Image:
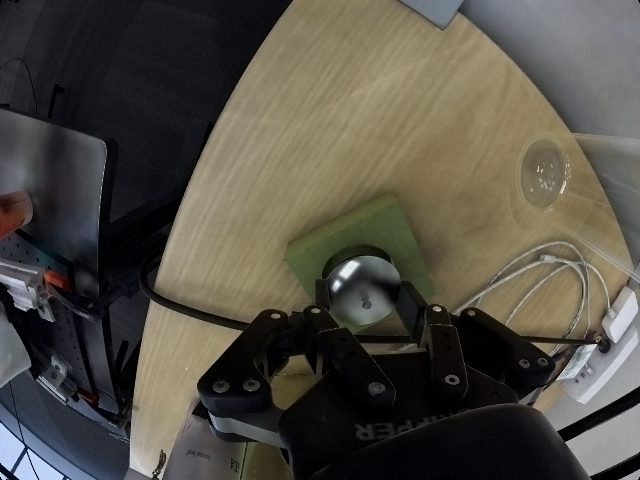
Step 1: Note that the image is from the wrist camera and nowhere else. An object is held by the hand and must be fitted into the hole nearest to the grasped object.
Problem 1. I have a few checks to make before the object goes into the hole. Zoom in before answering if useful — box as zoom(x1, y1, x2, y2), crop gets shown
zoom(300, 220, 430, 350)
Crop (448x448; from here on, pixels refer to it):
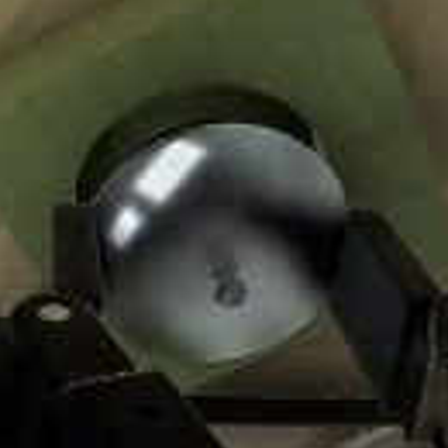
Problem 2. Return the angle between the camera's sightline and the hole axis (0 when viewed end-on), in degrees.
30.7
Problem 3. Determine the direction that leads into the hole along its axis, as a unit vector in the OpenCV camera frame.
[-0.01, -0.36, 0.93]
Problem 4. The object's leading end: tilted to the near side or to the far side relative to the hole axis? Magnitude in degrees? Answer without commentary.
1.2 deg to the far side
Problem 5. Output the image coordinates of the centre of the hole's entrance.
[204, 204]
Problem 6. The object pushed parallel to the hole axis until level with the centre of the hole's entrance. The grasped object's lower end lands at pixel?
[199, 185]
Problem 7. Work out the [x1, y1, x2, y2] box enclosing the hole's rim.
[72, 82, 331, 311]
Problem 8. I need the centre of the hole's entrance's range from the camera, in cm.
19.9 cm
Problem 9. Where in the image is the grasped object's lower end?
[211, 230]
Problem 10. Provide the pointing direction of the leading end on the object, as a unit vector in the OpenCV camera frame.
[-0.02, -0.34, 0.94]
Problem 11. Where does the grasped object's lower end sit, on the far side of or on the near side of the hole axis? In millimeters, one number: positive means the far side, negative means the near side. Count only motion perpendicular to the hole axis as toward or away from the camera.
-4.8
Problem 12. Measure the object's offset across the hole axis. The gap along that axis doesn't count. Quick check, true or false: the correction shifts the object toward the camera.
False
